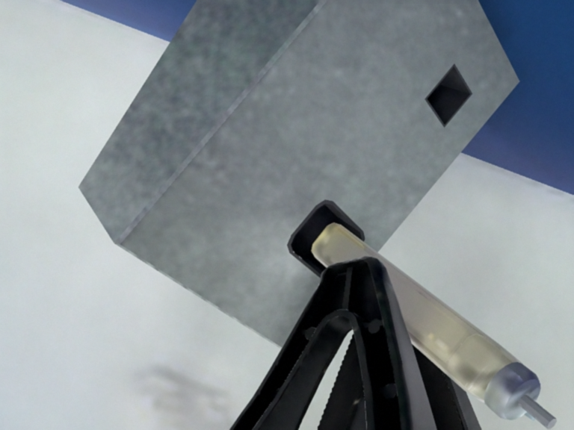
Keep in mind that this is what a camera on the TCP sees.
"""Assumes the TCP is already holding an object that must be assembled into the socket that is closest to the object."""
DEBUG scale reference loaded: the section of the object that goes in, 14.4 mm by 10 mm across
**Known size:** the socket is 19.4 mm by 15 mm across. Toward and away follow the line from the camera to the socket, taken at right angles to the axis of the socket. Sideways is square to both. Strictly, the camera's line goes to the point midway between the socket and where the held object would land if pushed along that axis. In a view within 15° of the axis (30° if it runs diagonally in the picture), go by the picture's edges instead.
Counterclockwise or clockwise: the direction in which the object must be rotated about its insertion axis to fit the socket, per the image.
clockwise
